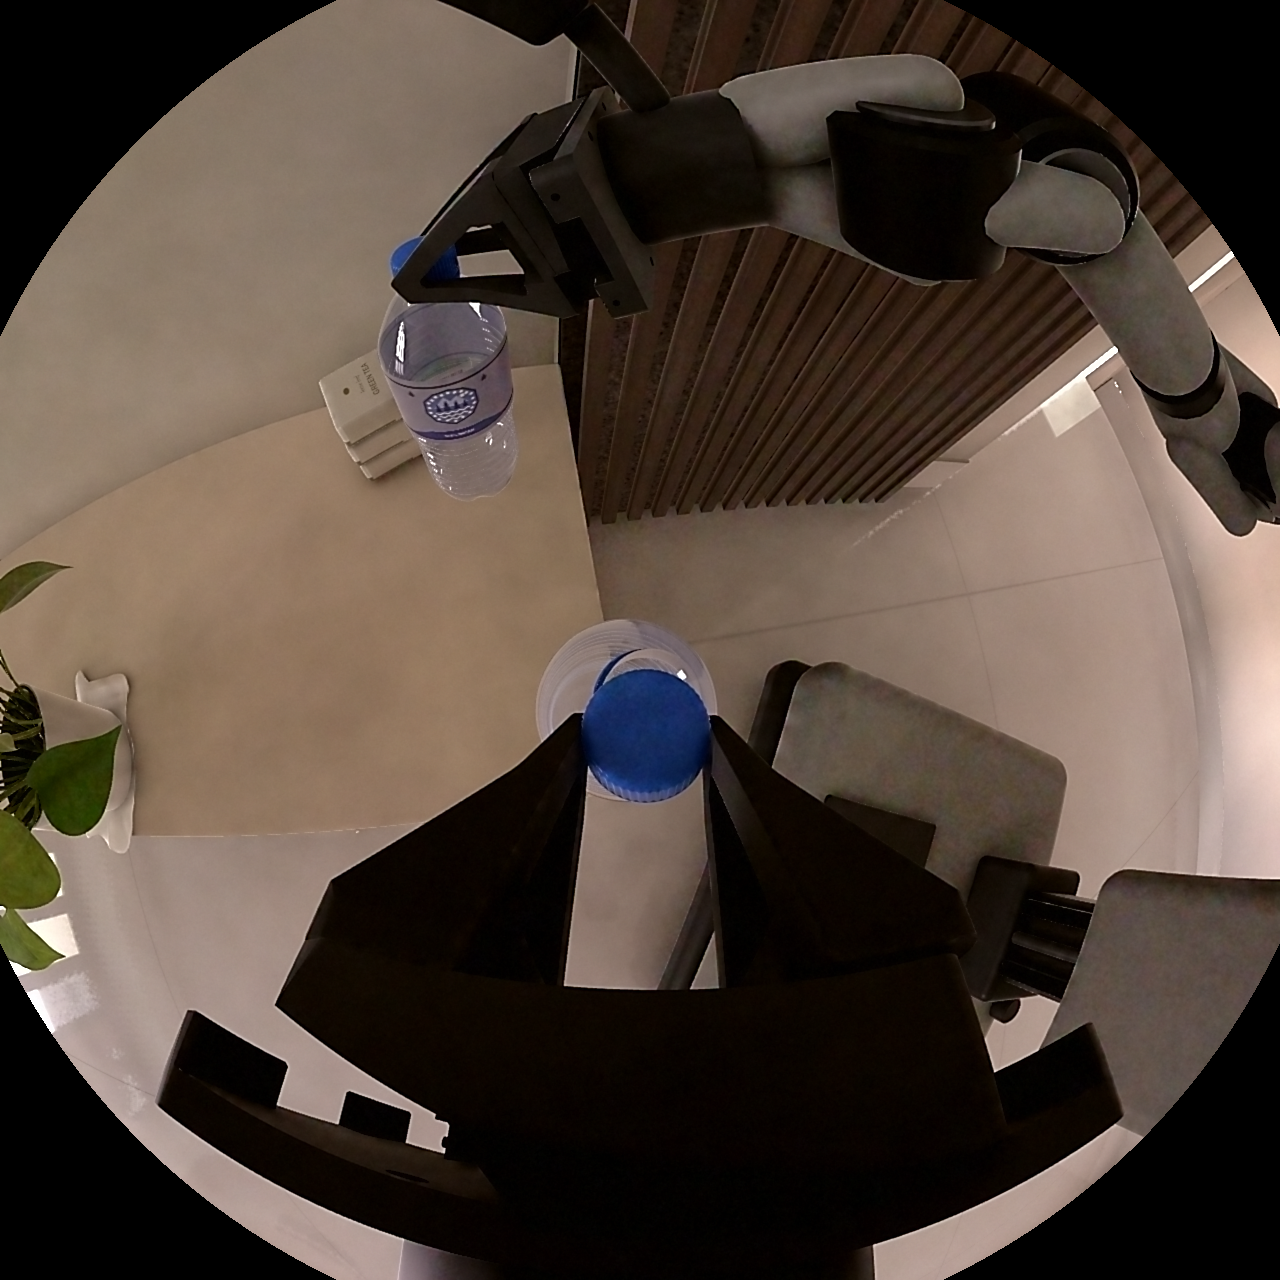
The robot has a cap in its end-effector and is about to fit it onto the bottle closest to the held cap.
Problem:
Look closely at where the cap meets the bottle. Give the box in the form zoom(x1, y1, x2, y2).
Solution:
zoom(510, 600, 810, 900)
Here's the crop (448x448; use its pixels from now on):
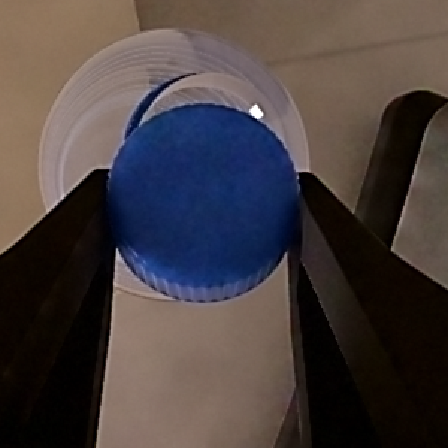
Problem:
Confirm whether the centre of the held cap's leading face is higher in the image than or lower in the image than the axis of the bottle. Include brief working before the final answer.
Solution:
Leading end at (202, 212), bottle at (213, 145)
Gap along the axis ≈ 6.9 mm
Pushed straight on, it lands at (196, 212)
Its miss has a component of 66.9 px toward the bottom of the picture
Scale that way ≈ 5.83 px/mm
Offset = 66.9 / 5.83 = 11.5 mm
Final answer: Lower
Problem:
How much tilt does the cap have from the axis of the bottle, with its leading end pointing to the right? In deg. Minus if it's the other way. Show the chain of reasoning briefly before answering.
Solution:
Leading end at (202, 212)
10 mm back along its center line: (203, 195)
If it were straight, that would be at (213, 213)
The difference has a component of 9.8 px to the left
At about 6.69 px/mm, that's 9.8 / 6.69 = 1.5 mm
Its rear end leans asin(1.5 / 10) = 9° that way, so its leading end points to the right
Final answer: 9
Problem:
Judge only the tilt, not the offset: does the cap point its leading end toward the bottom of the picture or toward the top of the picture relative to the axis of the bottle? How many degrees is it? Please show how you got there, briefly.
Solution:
Leading end at (202, 212)
10 mm back along its center line: (203, 195)
If it were straight, that would be at (213, 213)
The difference has a component of 18.2 px toward the top of the picture
At about 6.74 px/mm, that's 18.2 / 6.74 = 2.7 mm
Its rear end leans asin(2.7 / 10) = 16° that way, so its leading end points toward the bottom of the picture
Final answer: 16 degrees down
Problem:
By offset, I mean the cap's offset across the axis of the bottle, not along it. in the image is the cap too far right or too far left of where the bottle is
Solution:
too far left
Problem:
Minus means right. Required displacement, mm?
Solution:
-3.0 mm
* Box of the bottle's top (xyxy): [139, 73, 284, 219]
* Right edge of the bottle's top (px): (285, 146)
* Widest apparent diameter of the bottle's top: 149 px
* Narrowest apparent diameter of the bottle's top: 144 px
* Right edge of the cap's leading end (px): (294, 208)
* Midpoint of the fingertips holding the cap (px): (202, 200)
